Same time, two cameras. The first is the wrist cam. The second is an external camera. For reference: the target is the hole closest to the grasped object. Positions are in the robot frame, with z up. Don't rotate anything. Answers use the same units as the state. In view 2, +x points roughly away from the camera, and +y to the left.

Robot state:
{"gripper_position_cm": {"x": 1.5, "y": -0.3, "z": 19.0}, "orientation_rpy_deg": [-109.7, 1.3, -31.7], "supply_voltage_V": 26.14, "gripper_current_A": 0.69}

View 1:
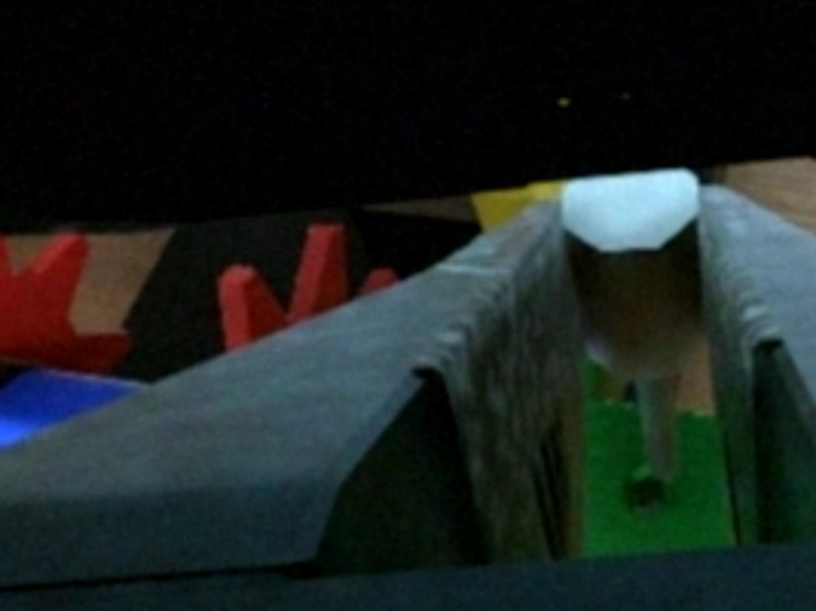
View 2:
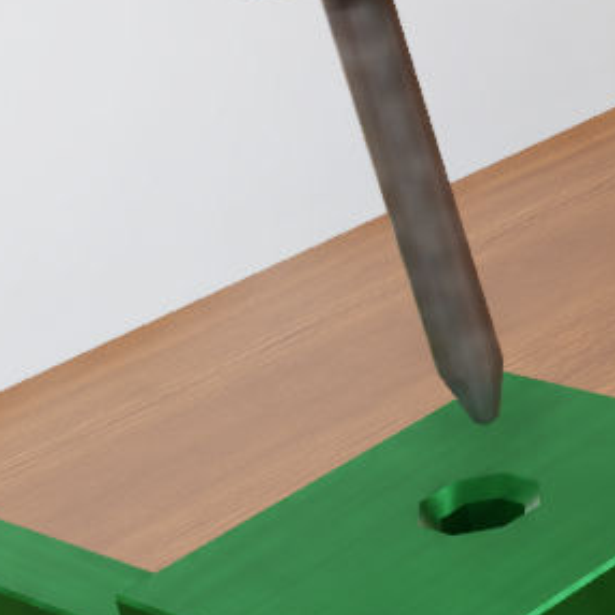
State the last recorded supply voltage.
26.14 V

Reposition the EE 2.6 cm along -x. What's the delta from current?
{"x": -2.6, "y": 0.0, "z": 0.0}

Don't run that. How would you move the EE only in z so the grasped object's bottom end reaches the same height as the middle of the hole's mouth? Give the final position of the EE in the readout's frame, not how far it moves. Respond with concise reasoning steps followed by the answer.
Now at {"x": 1.5, "y": -0.3, "z": 19.0}
Move by {"x": 0.0, "y": 0.0, "z": -0.5}
x: 1.5 + 0.0 = 1.5
y: -0.3 + 0.0 = -0.3
z: 19.0 - 0.5 = 18.5
=> {"x": 1.5, "y": -0.3, "z": 18.5}
